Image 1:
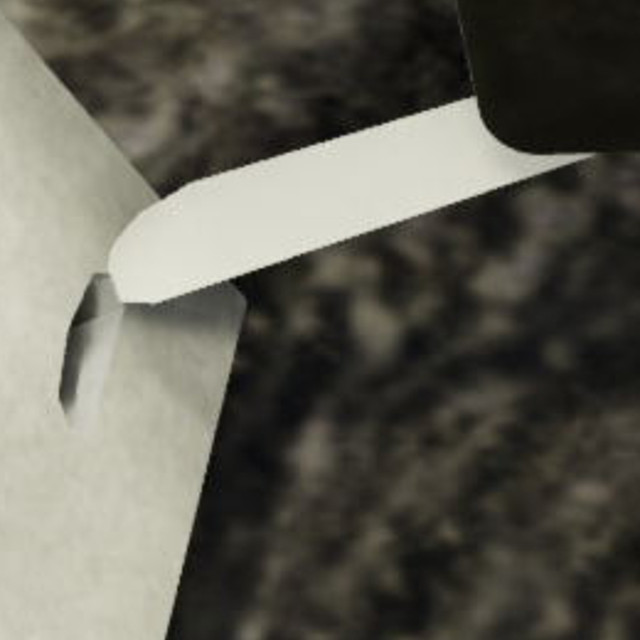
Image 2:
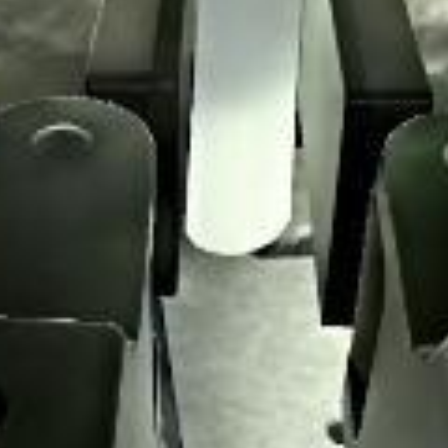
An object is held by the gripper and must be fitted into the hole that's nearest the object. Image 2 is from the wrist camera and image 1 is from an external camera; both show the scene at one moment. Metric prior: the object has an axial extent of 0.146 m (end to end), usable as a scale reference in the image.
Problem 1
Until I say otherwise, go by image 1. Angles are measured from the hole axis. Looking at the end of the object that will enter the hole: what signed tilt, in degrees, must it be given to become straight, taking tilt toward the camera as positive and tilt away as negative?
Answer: -2.3°
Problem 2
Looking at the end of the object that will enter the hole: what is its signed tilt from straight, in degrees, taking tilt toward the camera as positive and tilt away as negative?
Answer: 2.3°
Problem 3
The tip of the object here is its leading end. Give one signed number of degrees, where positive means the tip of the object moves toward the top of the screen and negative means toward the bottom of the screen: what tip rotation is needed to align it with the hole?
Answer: -2.8
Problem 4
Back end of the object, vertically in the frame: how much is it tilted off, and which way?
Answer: 2.8°, down
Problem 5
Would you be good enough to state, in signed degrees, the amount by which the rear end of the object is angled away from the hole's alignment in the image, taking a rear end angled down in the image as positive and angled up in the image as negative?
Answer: +2.8°
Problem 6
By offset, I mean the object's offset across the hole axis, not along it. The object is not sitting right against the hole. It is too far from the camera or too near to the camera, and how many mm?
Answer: Too far from the camera, by 7.1 mm.
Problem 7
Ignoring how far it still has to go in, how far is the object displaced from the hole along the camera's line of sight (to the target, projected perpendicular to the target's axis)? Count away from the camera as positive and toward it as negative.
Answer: +7.1 mm
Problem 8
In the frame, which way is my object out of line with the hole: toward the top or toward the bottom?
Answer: top
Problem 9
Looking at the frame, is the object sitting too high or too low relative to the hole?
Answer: Too high
